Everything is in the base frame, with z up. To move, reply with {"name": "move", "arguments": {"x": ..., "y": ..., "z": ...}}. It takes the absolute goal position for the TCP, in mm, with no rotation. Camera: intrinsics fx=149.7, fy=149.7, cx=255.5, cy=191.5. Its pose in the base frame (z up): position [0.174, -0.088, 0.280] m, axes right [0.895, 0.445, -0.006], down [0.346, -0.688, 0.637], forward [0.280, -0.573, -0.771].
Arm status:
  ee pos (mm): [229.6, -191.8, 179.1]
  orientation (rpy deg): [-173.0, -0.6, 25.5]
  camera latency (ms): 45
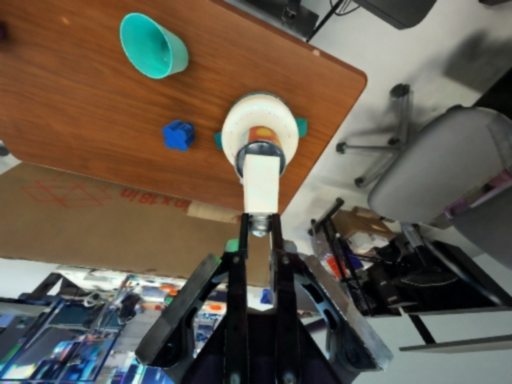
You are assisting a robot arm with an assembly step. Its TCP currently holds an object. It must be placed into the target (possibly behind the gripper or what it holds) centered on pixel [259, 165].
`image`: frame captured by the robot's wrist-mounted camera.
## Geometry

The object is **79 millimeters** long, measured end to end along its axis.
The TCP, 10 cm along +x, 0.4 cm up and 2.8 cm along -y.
{"name": "move", "arguments": {"x": 329.6, "y": -219.8, "z": 183.1}}
